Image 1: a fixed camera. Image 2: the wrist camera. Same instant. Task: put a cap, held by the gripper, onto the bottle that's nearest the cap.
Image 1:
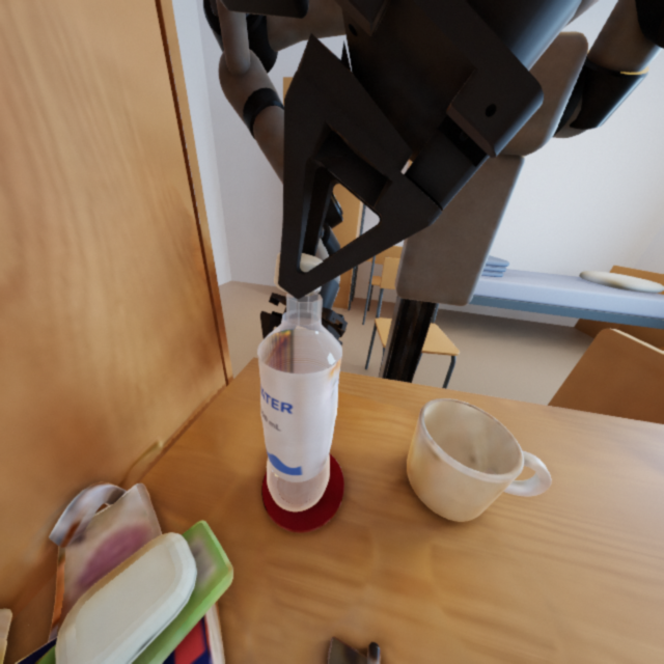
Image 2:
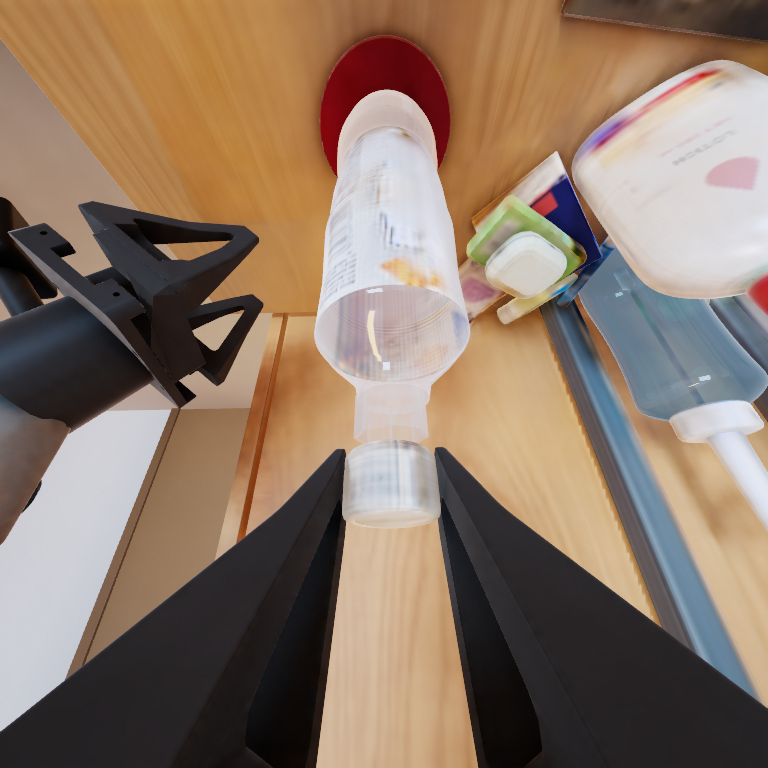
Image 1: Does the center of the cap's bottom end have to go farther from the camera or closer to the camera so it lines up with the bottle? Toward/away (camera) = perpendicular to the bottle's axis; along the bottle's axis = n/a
Closer
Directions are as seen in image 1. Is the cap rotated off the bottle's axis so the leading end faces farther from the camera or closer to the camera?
Farther
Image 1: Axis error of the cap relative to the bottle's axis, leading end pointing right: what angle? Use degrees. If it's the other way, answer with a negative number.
-8
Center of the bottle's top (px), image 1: (304, 296)
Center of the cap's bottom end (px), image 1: (297, 288)
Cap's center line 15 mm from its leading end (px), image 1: (300, 264)
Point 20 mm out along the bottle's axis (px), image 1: (304, 264)
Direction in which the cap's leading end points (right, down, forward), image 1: [-0.22, 0.85, 0.48]
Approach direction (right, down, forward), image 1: [-0.08, 0.89, 0.46]
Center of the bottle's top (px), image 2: (390, 437)
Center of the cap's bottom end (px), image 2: (389, 456)
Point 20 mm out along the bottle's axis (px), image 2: (392, 504)
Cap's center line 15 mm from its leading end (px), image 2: (391, 504)
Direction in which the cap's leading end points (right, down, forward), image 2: [-0.01, -0.80, 0.60]
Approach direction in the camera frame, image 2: [-0.01, -0.87, 0.48]
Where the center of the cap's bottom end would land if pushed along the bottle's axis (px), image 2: (389, 442)
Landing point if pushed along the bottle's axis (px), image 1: (297, 295)
